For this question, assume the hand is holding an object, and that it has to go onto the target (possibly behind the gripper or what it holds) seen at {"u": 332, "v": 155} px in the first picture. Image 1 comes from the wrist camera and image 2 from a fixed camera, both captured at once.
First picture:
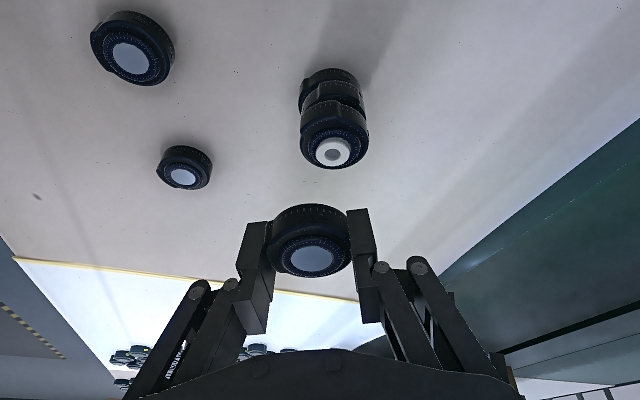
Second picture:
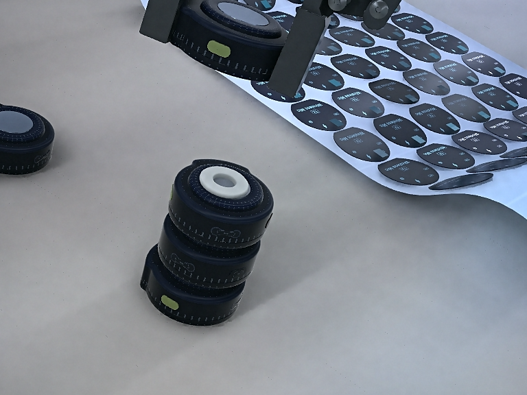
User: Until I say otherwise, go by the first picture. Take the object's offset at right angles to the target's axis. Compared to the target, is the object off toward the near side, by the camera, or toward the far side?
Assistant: Toward the far side, 2.2 mm.

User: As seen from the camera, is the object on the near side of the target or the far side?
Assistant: far

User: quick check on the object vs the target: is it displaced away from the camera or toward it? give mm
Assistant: away from the camera, 2.2 mm

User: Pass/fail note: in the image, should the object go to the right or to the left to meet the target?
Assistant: To the right

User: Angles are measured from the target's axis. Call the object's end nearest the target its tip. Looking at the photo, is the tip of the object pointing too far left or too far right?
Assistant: It's pointing too far left.

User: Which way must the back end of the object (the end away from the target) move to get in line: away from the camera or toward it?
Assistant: Away from the camera
